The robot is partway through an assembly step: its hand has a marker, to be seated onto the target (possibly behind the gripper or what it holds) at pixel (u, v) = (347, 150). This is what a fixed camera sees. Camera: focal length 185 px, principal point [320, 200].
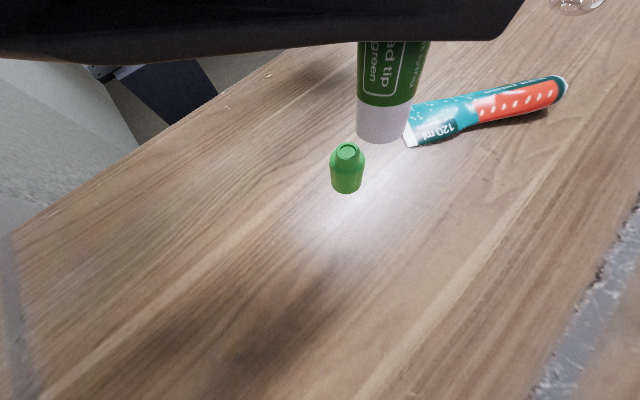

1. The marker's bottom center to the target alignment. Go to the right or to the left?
Left

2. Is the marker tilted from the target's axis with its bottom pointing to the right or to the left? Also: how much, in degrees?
3.7° right

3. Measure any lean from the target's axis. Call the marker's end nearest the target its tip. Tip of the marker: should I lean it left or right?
Left.

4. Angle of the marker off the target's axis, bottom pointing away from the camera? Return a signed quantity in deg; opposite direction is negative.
-8.3

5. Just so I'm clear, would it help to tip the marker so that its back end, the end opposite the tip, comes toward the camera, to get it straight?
Yes

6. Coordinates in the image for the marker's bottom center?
[379, 128]

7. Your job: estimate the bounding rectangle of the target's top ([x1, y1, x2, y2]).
[335, 141, 359, 161]

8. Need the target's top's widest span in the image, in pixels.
25

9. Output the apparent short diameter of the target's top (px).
20

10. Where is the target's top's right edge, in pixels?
[360, 152]

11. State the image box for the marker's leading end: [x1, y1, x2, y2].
[355, 114, 404, 145]

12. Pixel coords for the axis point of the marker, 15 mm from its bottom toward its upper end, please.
[385, 86]

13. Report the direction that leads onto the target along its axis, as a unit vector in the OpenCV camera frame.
[0.10, 0.38, 0.92]

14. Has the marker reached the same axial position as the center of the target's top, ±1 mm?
No

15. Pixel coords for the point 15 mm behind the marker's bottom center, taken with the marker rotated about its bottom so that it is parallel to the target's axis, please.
[388, 90]

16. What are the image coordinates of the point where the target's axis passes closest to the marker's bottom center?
[348, 129]

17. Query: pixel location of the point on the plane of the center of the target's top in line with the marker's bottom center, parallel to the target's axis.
[373, 150]

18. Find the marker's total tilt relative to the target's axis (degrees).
9.1
